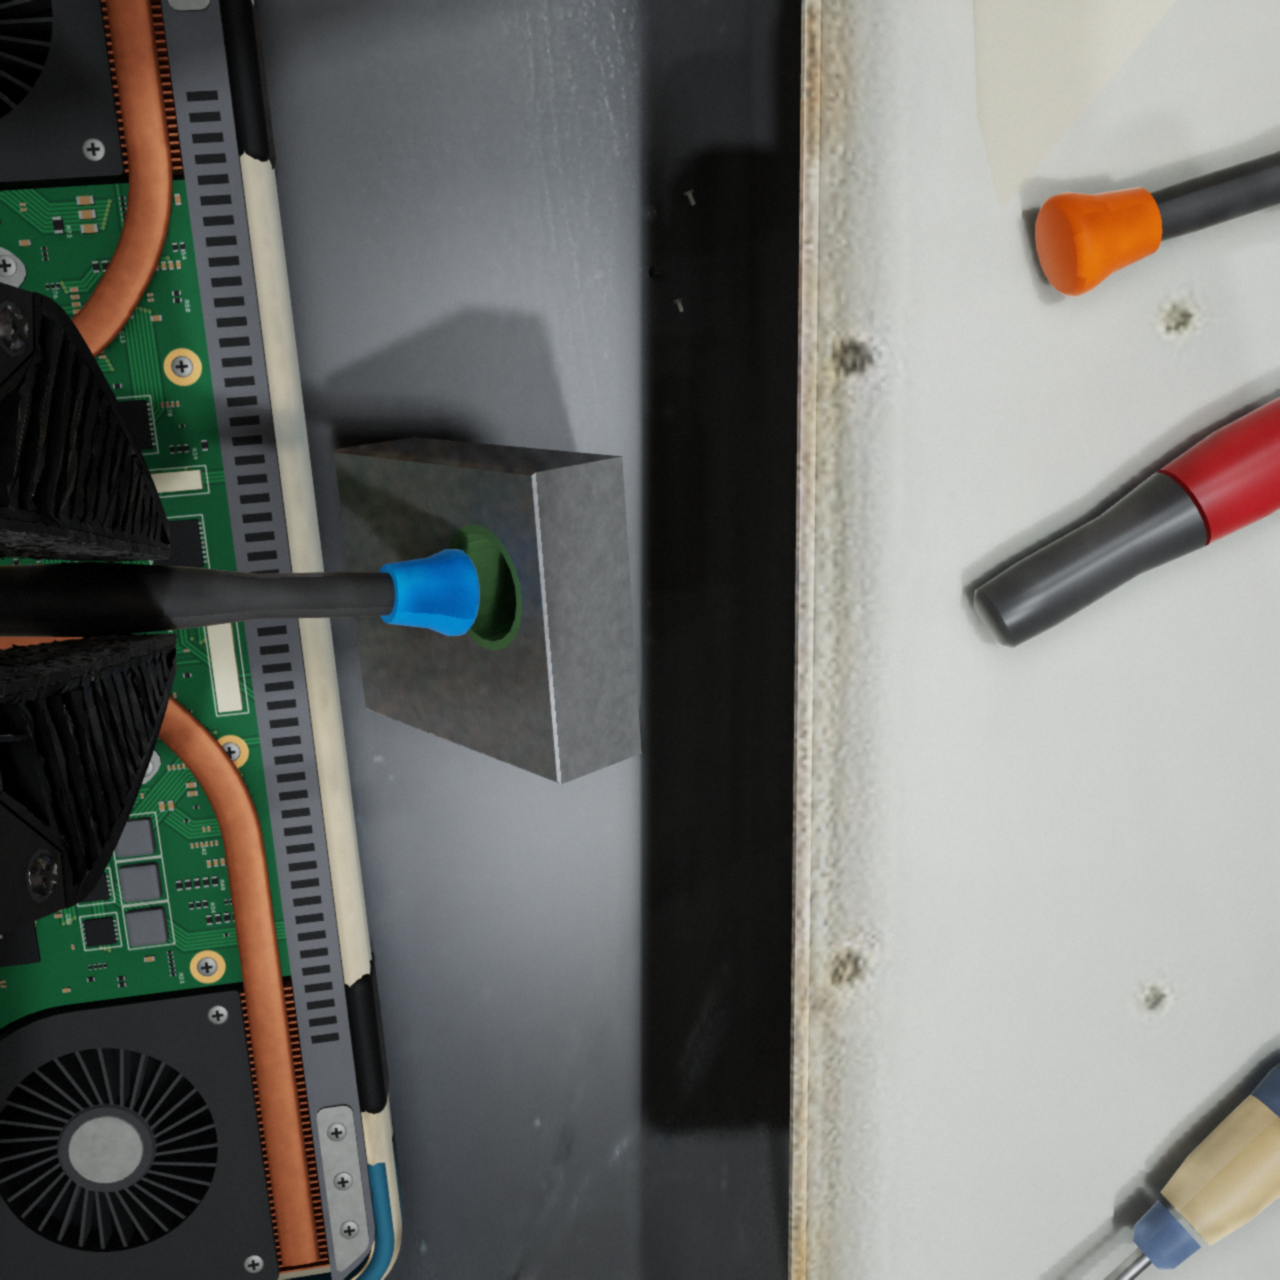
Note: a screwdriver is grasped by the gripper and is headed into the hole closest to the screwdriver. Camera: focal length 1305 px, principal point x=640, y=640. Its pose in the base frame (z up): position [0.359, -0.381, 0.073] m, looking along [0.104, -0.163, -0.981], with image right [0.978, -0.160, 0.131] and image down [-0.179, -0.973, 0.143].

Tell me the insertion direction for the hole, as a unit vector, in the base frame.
[0.83, 0.00, -0.56]
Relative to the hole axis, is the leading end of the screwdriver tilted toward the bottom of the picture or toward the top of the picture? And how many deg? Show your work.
Leading end at x=464, y=592
50 mm back along its center line: x=149, y=598
If it were straight, that would be at x=174, y=664
The difference has a component of 71.2 px toward the top of the picture
At about 6.98 px/mm, that's 71.2 / 6.98 = 10.2 mm
Its back end leans asin(10.2 / 50) = 12° that way, so its leading end points toward the bottom of the picture
Final answer: down, 12°
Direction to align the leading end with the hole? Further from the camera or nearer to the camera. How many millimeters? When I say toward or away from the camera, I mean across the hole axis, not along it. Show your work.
Leading end at x=464, y=592, hole at x=482, y=587
Gap along the axis ≈ 4.9 mm
Pushed straight in, it lands at x=487, y=586
Its miss has a component of 5.3 px nearer to the camera
Scale that way ≈ 3.29 px/mm
Offset = 5.3 / 3.29 = 1.6 mm
Final answer: further, 1.6 mm
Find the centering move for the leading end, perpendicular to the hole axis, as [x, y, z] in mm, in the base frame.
[-0.9, -0.2, -1.3]
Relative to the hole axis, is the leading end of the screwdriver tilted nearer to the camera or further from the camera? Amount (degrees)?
nearer, 8°
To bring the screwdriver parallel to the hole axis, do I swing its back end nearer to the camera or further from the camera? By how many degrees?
nearer, 8°
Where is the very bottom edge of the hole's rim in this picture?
x=496, y=641
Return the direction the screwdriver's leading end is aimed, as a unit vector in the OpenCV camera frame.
[0.85, -0.04, 0.53]
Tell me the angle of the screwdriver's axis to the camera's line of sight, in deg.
65°
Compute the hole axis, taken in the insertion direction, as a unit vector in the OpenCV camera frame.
[0.74, -0.23, 0.64]
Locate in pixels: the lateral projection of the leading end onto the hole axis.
x=459, y=593
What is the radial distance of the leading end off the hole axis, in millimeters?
1.6 mm
